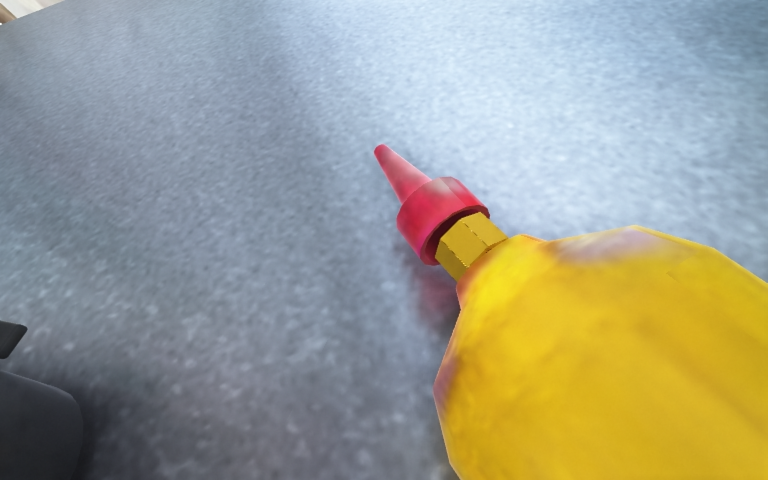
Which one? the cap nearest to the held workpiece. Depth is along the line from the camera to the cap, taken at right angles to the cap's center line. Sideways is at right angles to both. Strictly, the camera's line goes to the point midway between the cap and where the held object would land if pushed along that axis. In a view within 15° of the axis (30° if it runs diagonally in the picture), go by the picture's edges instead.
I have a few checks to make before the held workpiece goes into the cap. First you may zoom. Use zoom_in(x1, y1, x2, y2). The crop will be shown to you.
zoom_in(350, 140, 670, 460)
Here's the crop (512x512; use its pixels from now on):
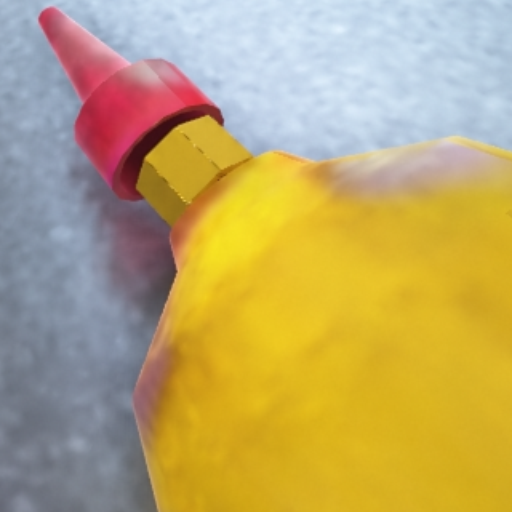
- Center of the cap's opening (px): [168, 154]
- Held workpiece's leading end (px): [179, 158]
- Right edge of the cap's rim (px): [213, 117]
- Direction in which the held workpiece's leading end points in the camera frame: [-0.52, -0.64, 0.57]
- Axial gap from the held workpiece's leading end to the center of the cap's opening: 2.8 mm
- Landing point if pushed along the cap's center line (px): [168, 145]
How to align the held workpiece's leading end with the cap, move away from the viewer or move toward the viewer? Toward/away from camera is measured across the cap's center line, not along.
Away
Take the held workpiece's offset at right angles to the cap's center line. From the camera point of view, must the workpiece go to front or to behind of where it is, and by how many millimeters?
To behind, 2.0 mm
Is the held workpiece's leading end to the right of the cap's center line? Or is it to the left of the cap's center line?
Right
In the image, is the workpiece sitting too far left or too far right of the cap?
Right
